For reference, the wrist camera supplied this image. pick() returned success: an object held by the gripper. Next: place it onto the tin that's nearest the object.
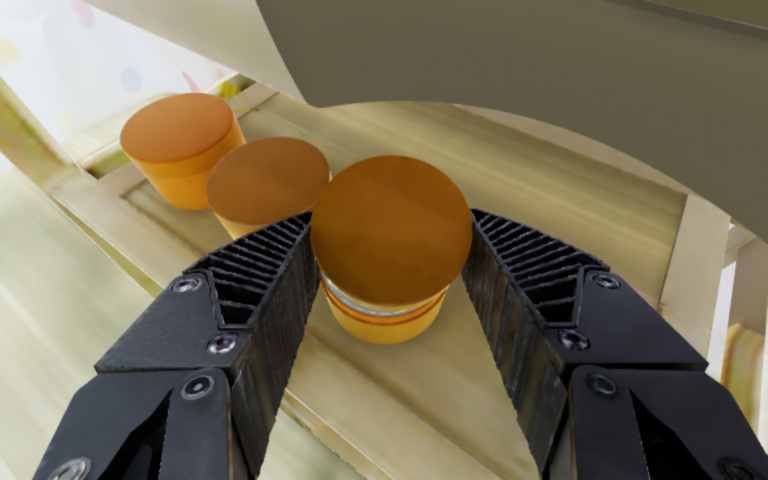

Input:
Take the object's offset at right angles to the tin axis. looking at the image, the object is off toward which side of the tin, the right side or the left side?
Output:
the right side
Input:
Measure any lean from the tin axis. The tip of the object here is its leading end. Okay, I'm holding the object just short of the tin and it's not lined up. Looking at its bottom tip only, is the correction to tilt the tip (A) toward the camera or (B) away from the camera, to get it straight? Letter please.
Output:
A
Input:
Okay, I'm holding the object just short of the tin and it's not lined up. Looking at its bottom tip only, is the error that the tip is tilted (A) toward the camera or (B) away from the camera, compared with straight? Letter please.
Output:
B
